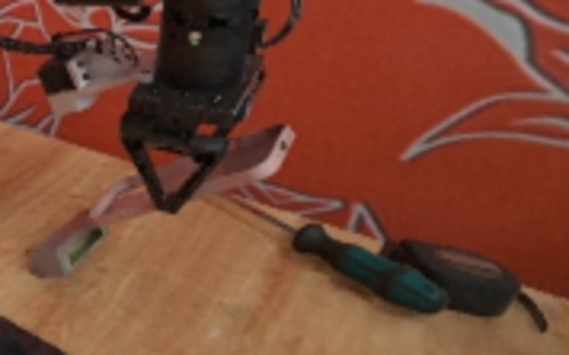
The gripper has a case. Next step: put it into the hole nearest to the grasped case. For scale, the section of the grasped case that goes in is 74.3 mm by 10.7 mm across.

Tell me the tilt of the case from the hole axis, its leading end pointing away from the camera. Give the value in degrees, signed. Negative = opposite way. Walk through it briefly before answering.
If it were straight, the case would be seen about 67° from end-on
It's seen about 56° from end-on
Its tail end leans 67 - 56 = 11° toward the camera, so its leading end points away from the camera
=> 11
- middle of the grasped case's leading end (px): (101,205)
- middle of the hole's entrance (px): (86,244)
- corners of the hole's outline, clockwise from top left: (67,254), (99,224), (103,235), (71,266)
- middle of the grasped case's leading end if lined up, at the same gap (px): (101,244)
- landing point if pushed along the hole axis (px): (86,206)
